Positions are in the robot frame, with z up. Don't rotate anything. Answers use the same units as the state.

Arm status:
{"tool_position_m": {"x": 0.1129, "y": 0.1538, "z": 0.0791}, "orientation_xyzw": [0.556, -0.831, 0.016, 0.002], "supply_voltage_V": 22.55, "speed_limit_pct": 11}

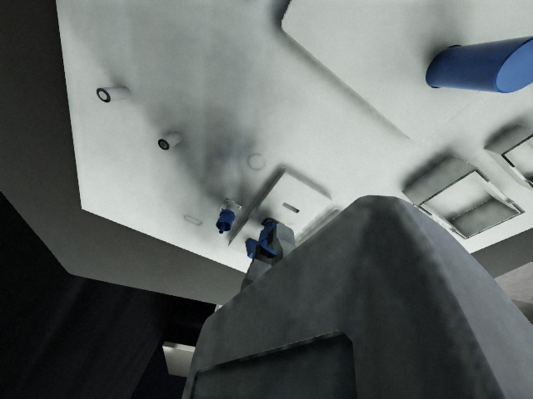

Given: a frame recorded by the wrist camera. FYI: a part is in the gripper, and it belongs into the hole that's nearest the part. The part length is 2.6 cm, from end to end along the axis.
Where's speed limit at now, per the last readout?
11%

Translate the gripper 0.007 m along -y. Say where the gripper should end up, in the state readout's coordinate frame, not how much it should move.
{"x": 0.1129, "y": 0.1468, "z": 0.0791}
